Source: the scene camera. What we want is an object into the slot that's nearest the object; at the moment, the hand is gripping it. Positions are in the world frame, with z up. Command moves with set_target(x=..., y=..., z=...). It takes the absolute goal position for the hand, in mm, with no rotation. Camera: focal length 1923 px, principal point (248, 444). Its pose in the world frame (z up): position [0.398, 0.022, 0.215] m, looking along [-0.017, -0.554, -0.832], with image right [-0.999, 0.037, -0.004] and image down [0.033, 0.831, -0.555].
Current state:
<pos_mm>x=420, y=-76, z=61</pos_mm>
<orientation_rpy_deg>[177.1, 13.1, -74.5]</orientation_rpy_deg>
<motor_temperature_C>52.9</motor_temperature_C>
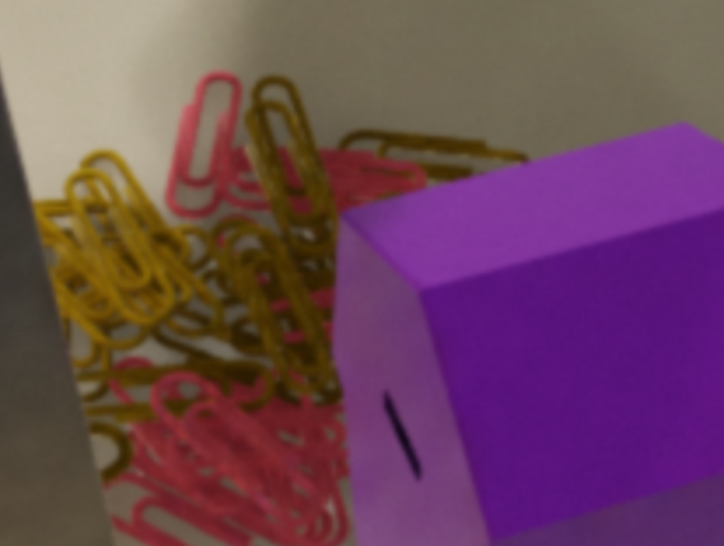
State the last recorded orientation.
[177.1, 13.1, -74.5]
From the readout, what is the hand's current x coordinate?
420
